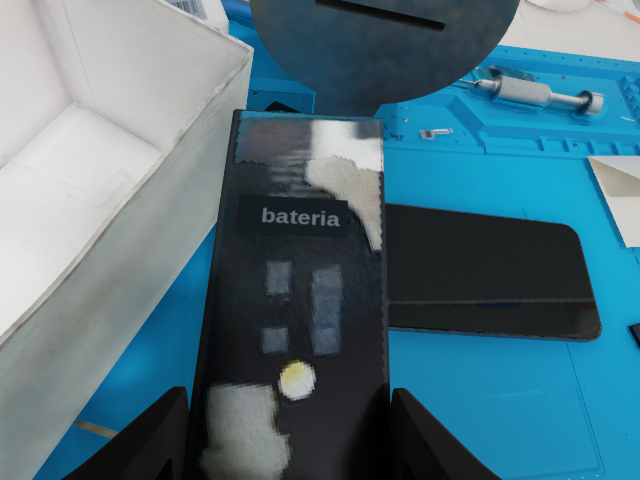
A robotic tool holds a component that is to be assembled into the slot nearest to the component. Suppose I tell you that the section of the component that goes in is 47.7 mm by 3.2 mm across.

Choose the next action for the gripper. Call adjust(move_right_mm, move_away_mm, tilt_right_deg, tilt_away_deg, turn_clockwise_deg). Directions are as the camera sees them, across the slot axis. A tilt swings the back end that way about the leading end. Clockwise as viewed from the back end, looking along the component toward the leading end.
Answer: adjust(23.5, -0.6, -1, -1, 8)
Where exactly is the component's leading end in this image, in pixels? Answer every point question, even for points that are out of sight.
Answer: [308, 114]
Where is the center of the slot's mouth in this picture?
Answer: [381, 14]
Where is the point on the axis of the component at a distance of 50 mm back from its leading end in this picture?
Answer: [300, 259]
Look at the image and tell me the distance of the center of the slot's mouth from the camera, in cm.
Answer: 18.4 cm
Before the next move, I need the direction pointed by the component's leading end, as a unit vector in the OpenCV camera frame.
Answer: [0.04, -0.91, 0.41]
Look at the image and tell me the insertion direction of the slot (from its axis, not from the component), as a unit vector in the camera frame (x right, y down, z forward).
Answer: [0.05, -0.90, 0.42]
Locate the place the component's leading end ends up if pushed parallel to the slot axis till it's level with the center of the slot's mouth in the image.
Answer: [316, 15]
